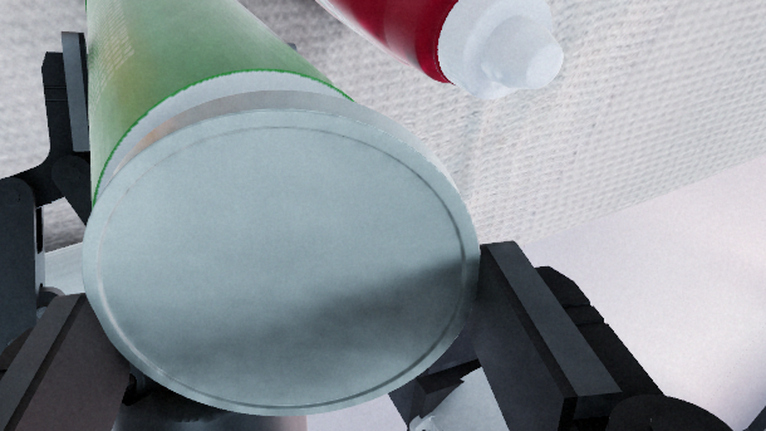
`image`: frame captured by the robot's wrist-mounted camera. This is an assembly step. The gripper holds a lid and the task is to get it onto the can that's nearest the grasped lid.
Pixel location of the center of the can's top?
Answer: (255, 223)
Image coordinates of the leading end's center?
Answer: (284, 270)
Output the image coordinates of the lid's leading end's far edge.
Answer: (335, 381)
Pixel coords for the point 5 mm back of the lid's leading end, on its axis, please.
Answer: (284, 287)
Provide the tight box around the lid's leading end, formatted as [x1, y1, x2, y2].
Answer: [95, 89, 467, 386]
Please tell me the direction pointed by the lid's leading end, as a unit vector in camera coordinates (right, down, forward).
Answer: [-0.03, -0.61, 0.80]
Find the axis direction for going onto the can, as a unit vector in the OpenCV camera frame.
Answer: [-0.35, -0.58, 0.74]
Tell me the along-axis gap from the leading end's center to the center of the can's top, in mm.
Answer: 19 mm
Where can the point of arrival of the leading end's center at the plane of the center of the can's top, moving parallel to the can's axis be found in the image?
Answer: (257, 218)
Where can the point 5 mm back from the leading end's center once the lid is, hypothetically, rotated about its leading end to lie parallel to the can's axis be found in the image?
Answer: (293, 286)
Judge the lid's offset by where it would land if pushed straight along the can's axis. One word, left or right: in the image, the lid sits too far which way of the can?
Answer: right
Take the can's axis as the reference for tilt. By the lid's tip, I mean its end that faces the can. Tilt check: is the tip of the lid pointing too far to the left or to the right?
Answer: right
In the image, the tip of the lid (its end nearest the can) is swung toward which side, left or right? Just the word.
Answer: right
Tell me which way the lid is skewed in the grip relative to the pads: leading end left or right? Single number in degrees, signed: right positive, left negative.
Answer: 1
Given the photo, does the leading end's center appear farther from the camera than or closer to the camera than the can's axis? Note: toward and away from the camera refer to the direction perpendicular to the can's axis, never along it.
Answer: closer
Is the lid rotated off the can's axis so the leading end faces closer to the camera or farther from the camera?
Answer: farther
